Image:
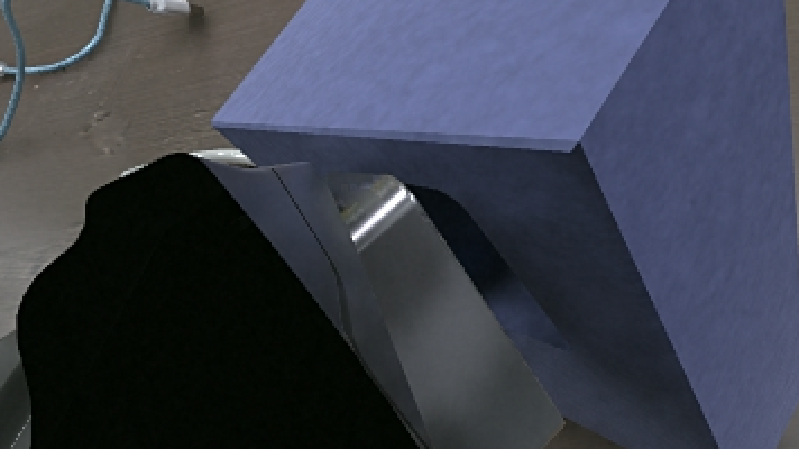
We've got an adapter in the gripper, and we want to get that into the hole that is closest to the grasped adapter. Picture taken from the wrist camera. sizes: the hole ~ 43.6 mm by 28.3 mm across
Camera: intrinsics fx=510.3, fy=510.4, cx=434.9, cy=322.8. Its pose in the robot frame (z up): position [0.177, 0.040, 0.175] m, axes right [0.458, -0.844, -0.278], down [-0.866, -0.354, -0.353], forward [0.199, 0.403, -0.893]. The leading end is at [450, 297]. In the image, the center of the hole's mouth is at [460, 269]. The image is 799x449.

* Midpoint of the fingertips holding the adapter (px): [372, 312]
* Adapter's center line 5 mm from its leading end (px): [424, 321]
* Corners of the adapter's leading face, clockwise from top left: [328, 167], [404, 171], [575, 430], [474, 363]
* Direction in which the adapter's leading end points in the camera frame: [0.72, -0.67, 0.17]
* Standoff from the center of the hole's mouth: 7 mm
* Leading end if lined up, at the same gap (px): [436, 306]
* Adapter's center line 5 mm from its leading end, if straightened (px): [431, 326]

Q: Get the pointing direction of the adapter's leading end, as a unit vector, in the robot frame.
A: [0.94, -0.31, -0.11]

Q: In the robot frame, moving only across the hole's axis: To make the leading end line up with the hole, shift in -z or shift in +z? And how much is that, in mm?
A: -z, 10 mm

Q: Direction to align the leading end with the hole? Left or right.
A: Left

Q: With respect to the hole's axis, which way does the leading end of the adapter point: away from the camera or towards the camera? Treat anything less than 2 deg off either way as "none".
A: none

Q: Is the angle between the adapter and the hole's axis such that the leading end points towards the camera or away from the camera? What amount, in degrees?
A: Away, 0.6 deg

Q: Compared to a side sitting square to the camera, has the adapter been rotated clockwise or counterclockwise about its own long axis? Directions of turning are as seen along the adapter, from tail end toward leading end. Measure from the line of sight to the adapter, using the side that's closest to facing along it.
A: Clockwise

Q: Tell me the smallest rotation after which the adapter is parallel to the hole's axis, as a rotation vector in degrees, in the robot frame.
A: [-1, -7, 12]

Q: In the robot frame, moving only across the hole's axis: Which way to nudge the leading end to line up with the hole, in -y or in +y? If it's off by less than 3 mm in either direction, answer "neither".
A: +y

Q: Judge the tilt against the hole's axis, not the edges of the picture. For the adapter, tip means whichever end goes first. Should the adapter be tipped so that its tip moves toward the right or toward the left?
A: Its tip should move toward the left.

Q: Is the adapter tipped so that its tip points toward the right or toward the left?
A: Its tip points toward the right.

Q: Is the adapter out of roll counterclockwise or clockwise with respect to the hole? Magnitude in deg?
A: Counterclockwise, 12.6 deg

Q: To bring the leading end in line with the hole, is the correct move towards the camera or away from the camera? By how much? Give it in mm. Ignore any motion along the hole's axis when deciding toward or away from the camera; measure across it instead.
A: Away, 12 mm
